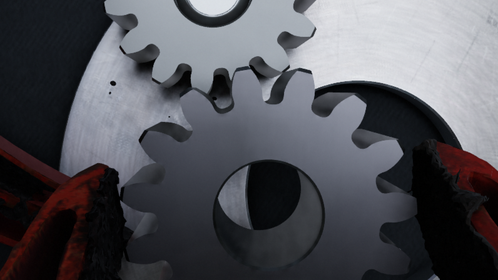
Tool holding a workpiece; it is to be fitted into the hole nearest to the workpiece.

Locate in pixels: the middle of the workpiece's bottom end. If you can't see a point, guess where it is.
(258, 187)
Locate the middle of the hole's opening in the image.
(358, 193)
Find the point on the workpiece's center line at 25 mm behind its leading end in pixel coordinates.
(268, 215)
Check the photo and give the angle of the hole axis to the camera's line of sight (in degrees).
15.0°
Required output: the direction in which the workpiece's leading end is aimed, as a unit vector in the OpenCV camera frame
[0.03, -0.02, 1.00]
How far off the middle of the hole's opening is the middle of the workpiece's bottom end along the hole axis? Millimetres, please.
Can't tell exactly from nearly end-on: about 19 to 35 mm. A side view would help.
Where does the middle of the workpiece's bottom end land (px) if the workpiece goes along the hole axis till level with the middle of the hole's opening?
(248, 170)
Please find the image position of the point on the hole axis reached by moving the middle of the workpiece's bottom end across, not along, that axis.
(397, 216)
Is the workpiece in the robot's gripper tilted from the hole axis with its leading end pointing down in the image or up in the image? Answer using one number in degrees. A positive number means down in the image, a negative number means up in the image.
-1.4
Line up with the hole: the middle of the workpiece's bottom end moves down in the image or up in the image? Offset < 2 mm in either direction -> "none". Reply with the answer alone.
Down
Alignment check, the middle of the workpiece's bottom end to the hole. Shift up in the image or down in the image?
Down
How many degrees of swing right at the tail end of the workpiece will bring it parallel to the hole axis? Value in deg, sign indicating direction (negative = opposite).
1.1
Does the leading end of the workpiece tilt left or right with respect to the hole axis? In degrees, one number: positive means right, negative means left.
1.1
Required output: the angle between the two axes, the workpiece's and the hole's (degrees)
1.8°
